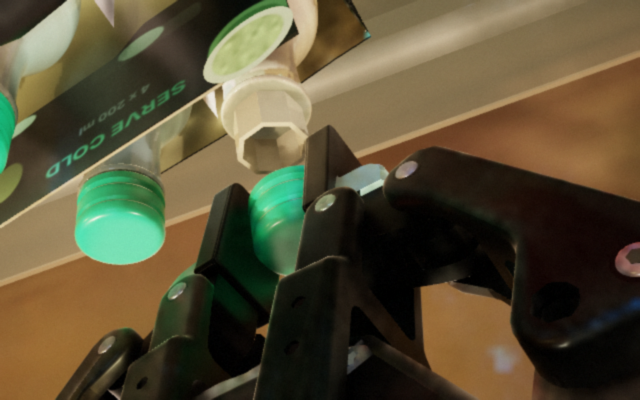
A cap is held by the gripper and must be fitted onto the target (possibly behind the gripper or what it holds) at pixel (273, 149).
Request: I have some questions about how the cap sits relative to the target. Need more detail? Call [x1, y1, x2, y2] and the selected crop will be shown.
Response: [210, 90, 380, 260]
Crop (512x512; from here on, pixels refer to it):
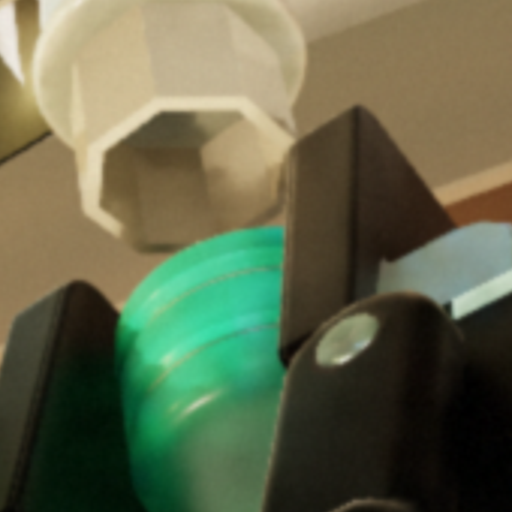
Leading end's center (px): (258, 332)
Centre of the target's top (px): (191, 178)
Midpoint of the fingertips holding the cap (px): (257, 299)
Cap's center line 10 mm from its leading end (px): (275, 415)
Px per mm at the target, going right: 11.1
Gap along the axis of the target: 14.0 mm
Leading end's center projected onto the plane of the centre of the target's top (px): (234, 222)
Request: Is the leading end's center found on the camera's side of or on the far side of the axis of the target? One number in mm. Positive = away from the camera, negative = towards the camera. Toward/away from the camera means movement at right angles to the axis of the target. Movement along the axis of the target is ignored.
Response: 6.5
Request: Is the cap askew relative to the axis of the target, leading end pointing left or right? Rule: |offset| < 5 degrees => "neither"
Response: neither
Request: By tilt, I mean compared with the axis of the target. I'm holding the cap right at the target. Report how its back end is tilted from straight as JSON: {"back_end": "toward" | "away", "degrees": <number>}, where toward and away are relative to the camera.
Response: {"back_end": "toward", "degrees": 3}
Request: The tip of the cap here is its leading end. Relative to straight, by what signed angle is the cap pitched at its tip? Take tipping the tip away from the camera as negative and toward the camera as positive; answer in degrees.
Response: -3°
